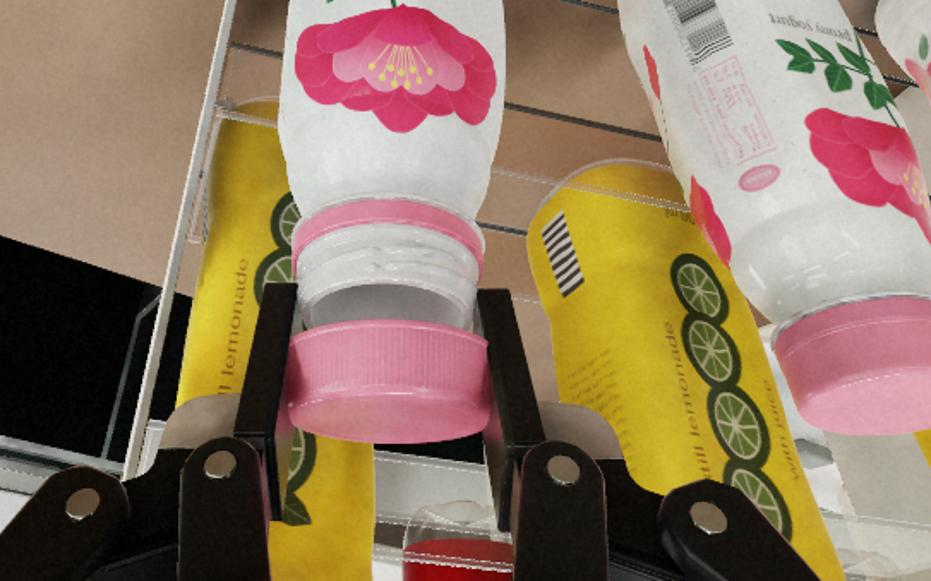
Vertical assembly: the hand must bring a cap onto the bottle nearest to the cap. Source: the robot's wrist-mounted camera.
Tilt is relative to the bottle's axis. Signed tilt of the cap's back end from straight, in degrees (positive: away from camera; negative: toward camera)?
+6°

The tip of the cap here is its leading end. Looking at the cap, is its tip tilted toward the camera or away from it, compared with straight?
toward
